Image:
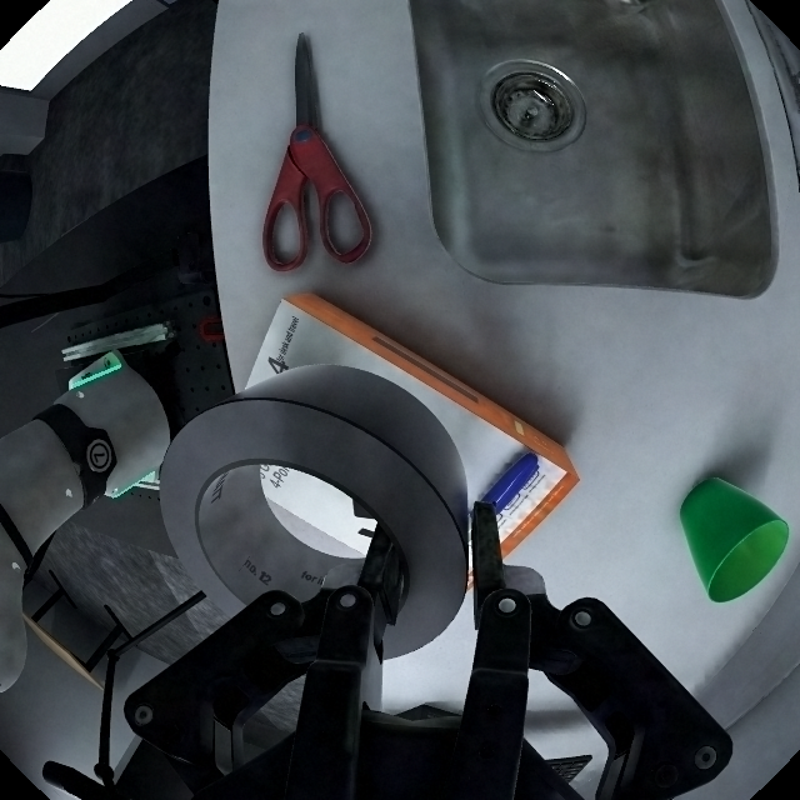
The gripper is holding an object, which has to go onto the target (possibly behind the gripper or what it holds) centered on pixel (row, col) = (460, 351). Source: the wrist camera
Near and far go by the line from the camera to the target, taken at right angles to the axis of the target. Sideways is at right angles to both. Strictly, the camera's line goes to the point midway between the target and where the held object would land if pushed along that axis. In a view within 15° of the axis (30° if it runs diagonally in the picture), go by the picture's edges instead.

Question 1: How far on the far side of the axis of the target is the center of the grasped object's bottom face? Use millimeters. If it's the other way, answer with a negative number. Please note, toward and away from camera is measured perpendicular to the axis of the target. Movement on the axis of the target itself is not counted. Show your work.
Leading end at (335, 493), target at (351, 460)
Gap along the axis ≈ 47.4 mm
Pushed straight on, it lands at (361, 445)
Its miss has a component of 17.7 px to the near side
Scale that way ≈ 1.48 px/mm
Offset = 17.7 / 1.48 = 12.0 mm
So: -12.0
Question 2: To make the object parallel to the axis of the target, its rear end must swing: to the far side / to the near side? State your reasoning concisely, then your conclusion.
If it were straight, the object would be seen about 39° from end-on
It's seen about 36° from end-on
Its rear end leans 39 - 36 = 3° to the near side, so its leading end points to the far side
So: far side
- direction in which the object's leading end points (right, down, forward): [0.15, -0.28, 0.95]
